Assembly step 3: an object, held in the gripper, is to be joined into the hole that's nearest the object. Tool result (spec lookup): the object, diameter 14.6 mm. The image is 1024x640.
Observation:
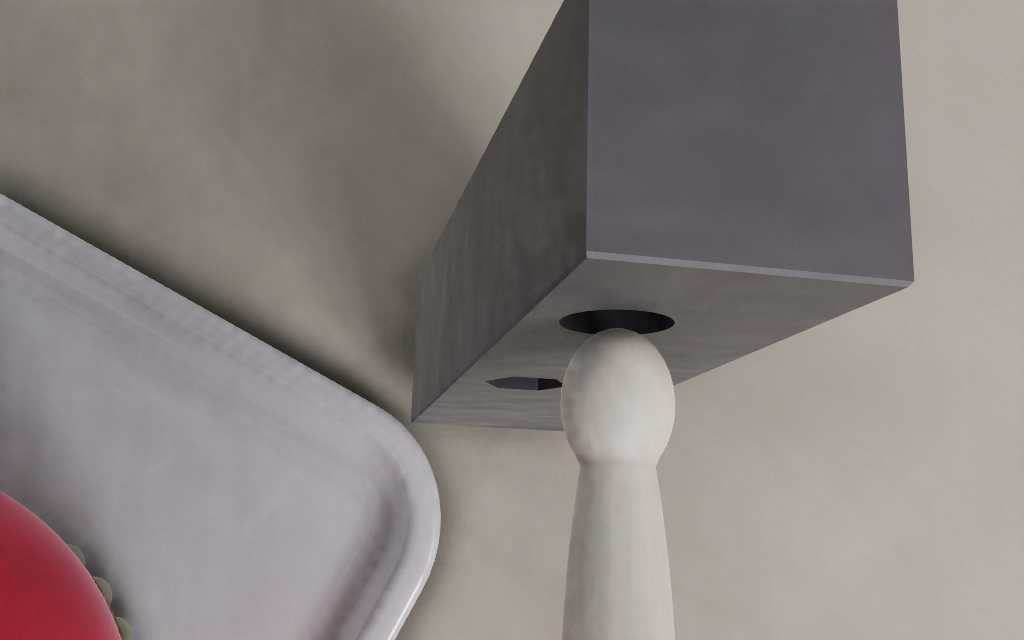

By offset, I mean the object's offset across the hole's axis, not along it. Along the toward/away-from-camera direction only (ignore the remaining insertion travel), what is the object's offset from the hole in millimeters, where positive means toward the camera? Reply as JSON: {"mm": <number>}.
{"mm": 3.0}

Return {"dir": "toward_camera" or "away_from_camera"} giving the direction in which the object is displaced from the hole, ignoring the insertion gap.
{"dir": "toward_camera"}

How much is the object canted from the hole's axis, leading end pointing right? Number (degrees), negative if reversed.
0
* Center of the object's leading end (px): (617, 329)
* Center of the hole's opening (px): (616, 323)
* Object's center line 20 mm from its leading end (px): (617, 483)
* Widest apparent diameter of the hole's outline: 115 px
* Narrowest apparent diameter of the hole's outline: 26 px
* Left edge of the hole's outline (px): (558, 322)
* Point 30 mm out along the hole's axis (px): (615, 553)
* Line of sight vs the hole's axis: 77°
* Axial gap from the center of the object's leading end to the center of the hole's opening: 1.5 mm
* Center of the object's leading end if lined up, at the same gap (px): (616, 334)
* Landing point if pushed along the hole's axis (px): (617, 318)
